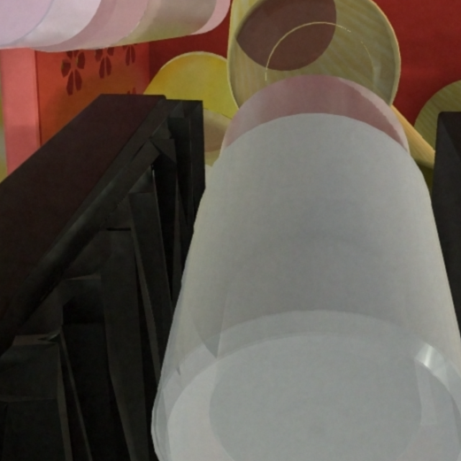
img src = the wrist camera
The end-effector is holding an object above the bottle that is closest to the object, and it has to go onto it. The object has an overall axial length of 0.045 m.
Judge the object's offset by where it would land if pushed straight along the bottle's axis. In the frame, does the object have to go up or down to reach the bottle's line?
It has to go up in the frame.
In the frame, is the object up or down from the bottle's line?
It's down from the line in the frame.
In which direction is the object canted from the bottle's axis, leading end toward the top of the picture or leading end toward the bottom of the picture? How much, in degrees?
up, 11°
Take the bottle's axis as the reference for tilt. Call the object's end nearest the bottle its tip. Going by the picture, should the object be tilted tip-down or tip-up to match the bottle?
tip-down
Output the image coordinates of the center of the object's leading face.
[315, 163]
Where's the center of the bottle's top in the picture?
[320, 78]
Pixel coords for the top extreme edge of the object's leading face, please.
[314, 74]
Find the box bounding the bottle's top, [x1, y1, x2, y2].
[266, 23, 374, 131]
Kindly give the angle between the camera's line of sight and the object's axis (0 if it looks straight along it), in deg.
28°
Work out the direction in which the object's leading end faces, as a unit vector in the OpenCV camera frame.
[-0.02, -0.53, 0.85]
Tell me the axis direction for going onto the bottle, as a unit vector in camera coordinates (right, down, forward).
[-0.13, -0.34, 0.93]
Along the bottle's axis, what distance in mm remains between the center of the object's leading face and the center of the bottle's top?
Unclear from nearly end-on: roughly 32 to 46 mm. A side view would settle it.
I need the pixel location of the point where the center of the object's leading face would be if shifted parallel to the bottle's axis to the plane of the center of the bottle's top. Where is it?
[293, 103]
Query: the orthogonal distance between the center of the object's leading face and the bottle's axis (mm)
6.0 mm
